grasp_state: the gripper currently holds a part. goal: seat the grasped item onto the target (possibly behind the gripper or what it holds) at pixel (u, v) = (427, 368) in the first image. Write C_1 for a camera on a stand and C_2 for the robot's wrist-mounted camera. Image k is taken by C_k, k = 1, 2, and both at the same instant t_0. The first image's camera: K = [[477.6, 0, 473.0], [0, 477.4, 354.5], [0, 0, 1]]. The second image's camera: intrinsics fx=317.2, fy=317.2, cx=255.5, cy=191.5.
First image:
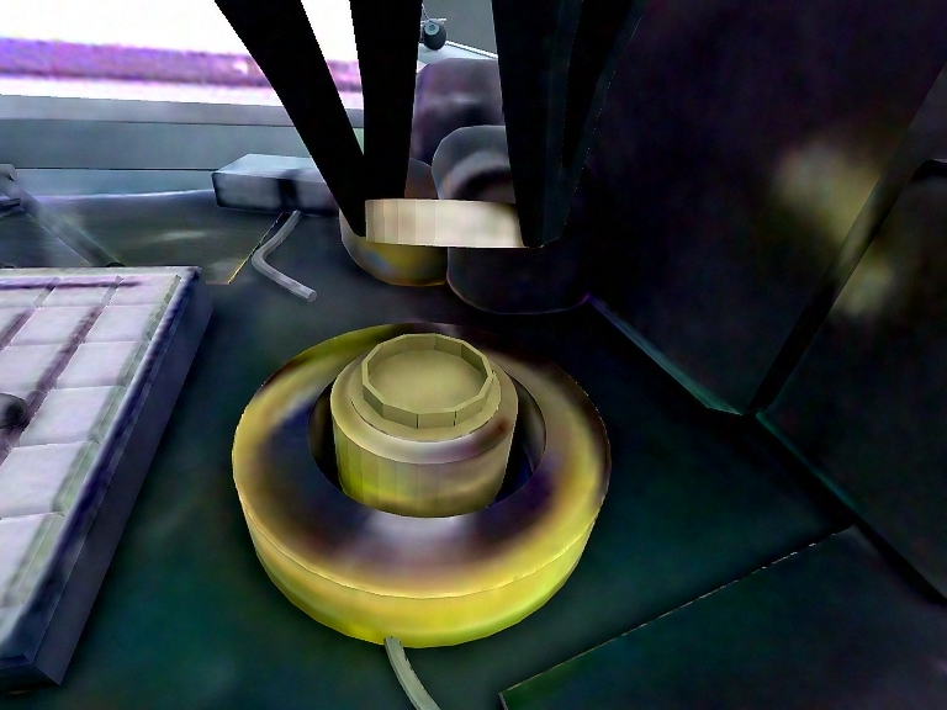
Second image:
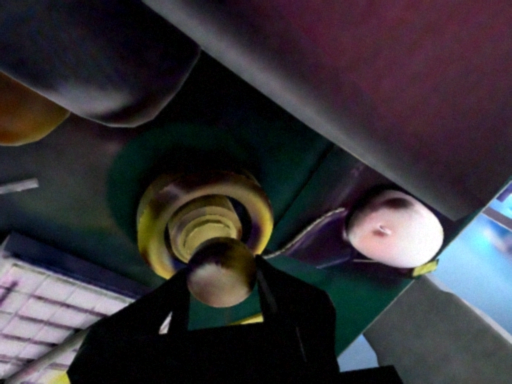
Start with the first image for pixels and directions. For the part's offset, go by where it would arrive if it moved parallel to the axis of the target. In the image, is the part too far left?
No
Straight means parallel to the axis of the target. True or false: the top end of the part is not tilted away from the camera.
False
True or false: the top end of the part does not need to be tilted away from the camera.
True
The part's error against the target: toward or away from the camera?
Away
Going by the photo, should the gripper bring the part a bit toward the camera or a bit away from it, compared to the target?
A bit toward the camera, 5.2 mm.
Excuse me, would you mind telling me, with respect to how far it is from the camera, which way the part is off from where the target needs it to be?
Too far from the camera
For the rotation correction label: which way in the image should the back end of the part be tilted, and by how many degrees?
Right, 3°
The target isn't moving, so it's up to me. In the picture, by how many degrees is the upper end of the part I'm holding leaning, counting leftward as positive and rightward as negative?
3°
